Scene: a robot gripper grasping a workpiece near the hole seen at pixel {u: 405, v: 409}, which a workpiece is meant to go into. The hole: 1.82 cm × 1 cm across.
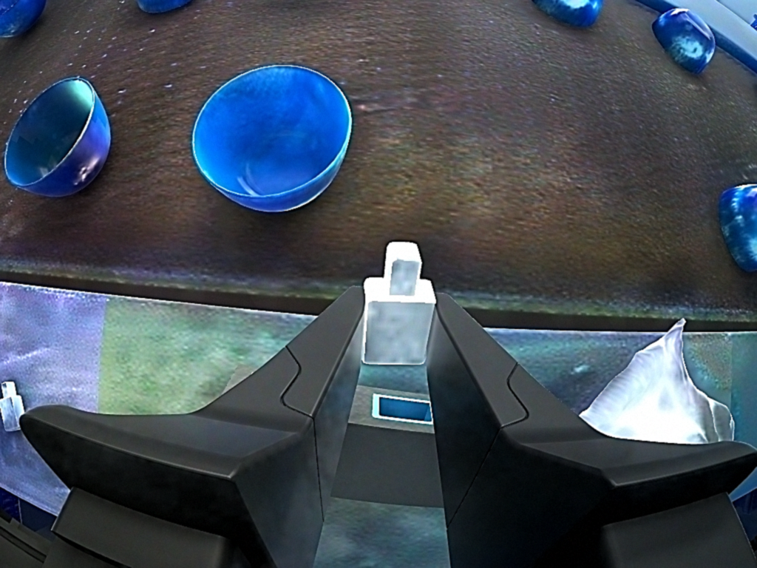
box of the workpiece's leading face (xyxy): [360, 342, 425, 365]
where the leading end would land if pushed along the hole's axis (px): [374, 429]
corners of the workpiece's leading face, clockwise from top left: [360, 342], [420, 343], [425, 365], [361, 365]

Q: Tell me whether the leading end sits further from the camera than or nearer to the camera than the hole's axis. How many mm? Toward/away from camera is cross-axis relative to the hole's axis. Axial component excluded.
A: nearer, 13 mm

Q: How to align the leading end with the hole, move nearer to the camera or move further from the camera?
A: further
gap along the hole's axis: 29 mm
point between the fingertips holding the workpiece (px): [391, 306]
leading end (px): [392, 354]

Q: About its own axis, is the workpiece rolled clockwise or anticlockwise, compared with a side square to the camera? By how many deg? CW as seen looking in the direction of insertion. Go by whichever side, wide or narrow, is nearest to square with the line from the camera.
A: anticlockwise, 9 degrees
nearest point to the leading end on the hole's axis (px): [424, 337]

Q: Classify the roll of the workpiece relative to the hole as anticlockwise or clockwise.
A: anticlockwise

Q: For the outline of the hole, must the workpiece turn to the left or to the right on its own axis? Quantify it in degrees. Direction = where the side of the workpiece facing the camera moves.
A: left, 5 degrees

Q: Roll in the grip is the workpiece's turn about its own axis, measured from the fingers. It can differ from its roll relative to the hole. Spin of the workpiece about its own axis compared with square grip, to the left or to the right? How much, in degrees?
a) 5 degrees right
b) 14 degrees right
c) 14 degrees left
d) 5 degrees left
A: a

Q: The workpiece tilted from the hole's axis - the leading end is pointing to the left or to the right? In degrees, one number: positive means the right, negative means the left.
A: 3

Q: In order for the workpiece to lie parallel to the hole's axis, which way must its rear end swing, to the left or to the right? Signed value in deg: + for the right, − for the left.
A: 3

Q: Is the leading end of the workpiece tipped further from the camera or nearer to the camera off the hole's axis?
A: further
